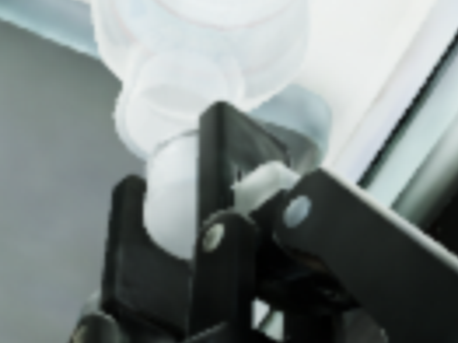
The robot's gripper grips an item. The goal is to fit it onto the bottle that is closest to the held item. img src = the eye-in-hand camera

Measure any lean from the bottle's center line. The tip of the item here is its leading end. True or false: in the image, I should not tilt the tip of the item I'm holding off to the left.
True
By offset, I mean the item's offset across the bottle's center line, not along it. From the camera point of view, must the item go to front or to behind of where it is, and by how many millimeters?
To front, 8.6 mm
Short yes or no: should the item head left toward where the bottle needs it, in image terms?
Yes
